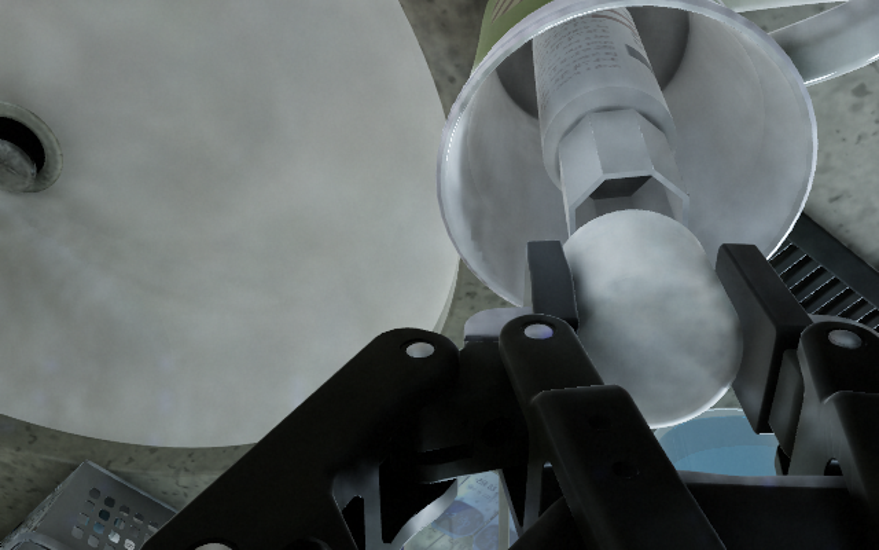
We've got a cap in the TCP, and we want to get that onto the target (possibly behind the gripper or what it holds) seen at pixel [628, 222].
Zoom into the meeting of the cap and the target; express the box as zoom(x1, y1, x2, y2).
zoom(390, 120, 790, 520)
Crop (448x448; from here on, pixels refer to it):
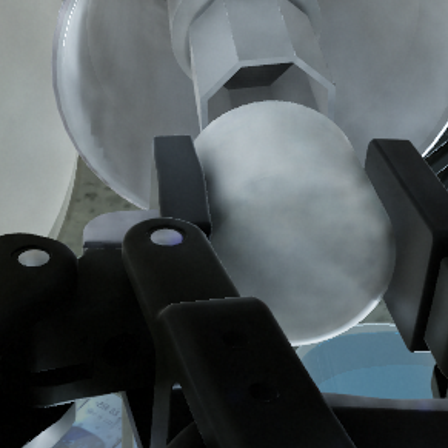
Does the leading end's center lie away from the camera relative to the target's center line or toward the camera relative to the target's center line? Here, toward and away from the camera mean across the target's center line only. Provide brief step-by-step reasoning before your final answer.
Leading end at [266, 179], target at [267, 115]
Gap along the axis ≈ 14.2 mm
Pushed straight on, it lands at [256, 139]
Its miss has a component of 21.0 px away from the camera
Scale that way ≈ 4.0 px/mm
Offset = 21.0 / 4.0 = 5.2 mm
Answer: away
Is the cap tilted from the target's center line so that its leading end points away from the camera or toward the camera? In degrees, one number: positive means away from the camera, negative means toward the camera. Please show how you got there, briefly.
If it were straight, the cap would be seen about 37° from end-on
It's seen about 25° from end-on
Its back end leans 37 - 25 = 12° toward the camera, so its leading end points away from the camera
Answer: 12
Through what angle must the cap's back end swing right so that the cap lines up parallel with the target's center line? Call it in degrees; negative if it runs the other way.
-3
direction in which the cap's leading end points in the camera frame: [0.07, -0.40, 0.91]
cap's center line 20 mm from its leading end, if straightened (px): [281, 245]
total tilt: 12°
